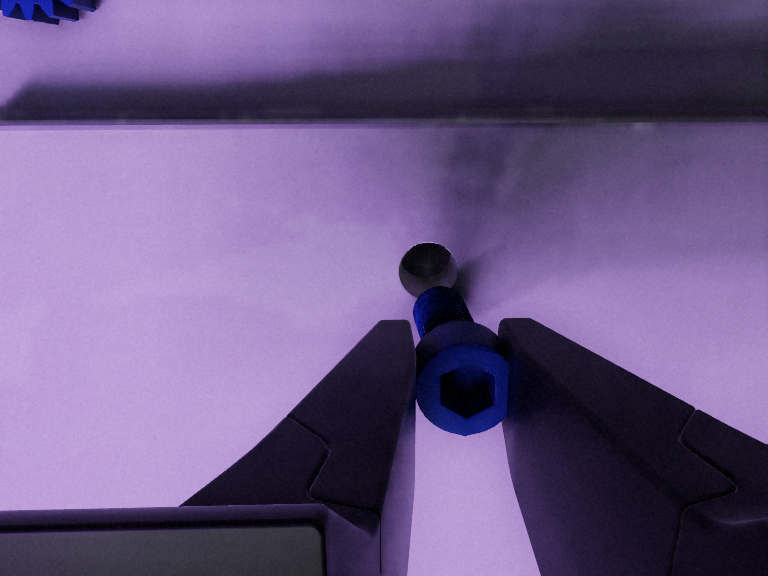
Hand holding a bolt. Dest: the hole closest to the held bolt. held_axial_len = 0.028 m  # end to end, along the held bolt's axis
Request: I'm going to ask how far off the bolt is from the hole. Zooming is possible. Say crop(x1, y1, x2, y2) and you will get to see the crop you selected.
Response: crop(300, 190, 540, 430)
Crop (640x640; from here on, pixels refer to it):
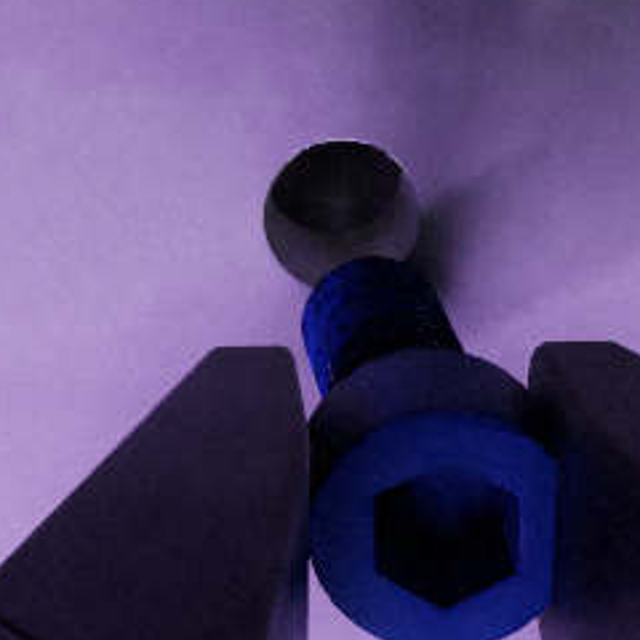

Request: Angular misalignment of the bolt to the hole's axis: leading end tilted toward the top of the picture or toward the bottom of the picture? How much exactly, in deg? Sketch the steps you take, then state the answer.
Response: Leading end at [371, 319]
20 mm back along its center line: [404, 462]
If it were straight, that would be at [393, 429]
The difference has a component of 33.6 px toward the bottom of the picture
At about 18.96 px/mm, that's 33.6 / 18.96 = 1.8 mm
Its rear end leans asin(1.8 / 20) = 5° that way, so its leading end points toward the top of the picture
=> 5° up

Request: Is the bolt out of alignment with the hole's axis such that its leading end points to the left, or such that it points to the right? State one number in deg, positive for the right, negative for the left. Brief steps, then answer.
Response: Leading end at [371, 319]
20 mm back along its center line: [404, 462]
If it were straight, that would be at [393, 429]
The difference has a component of 12.0 px to the right
At about 20.04 px/mm, that's 12.0 / 20.04 = 0.6 mm
Its rear end leans asin(0.6 / 20) = 2° that way, so its leading end points to the left
=> -2

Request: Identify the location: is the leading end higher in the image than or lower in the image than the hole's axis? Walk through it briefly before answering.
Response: Leading end at [371, 319], hole at [341, 216]
Gap along the axis ≈ 1.2 mm
Pushed straight in, it lands at [370, 313]
Its miss has a component of 96.9 px toward the bottom of the picture
Scale that way ≈ 16.4 px/mm
Offset = 96.9 / 16.4 = 5.9 mm
=> Lower

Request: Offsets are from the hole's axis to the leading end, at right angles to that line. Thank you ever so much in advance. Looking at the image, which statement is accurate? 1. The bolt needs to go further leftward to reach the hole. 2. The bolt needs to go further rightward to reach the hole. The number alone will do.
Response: 1

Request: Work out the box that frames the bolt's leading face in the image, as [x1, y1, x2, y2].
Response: [299, 251, 441, 384]

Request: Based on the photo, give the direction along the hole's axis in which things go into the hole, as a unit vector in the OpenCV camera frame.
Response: [0.01, -0.25, 0.97]

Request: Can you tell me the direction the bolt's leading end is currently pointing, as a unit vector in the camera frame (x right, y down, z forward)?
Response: [-0.02, -0.33, 0.94]

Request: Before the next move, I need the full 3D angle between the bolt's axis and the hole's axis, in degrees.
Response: 5
